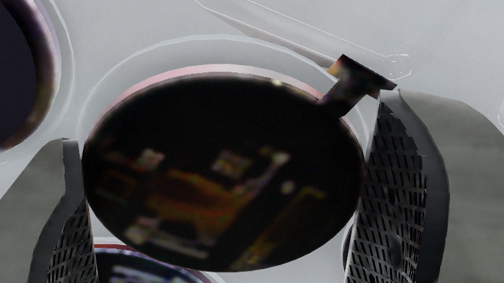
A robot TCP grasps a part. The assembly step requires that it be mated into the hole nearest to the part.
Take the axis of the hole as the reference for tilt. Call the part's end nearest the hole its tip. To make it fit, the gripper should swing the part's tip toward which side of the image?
Right
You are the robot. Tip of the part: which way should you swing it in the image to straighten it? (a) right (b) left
a
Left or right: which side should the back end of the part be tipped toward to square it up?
Left
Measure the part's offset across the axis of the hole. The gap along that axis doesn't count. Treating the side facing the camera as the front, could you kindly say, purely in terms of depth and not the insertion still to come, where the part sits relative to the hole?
Behind it
